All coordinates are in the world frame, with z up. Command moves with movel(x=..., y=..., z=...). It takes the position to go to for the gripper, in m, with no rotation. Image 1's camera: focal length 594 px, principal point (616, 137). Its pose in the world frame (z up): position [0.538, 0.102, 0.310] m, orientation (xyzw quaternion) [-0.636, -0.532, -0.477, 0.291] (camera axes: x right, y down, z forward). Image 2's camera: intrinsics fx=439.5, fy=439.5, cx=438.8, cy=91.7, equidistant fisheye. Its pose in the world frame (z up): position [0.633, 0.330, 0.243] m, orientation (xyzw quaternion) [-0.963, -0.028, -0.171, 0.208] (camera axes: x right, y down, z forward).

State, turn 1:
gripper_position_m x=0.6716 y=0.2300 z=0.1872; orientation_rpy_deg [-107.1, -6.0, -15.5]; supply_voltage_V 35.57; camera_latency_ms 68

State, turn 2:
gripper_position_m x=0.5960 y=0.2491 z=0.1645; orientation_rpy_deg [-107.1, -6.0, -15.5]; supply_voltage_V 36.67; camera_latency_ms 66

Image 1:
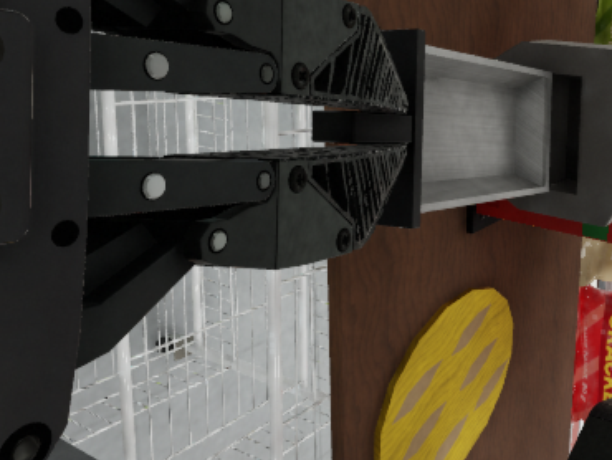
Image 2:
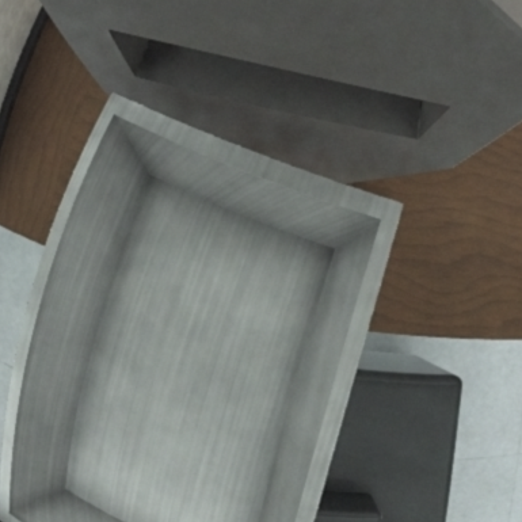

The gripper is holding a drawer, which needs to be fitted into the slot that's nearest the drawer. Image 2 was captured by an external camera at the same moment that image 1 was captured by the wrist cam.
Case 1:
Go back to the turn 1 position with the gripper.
movel(x=0.6716, y=0.2300, z=0.1872)
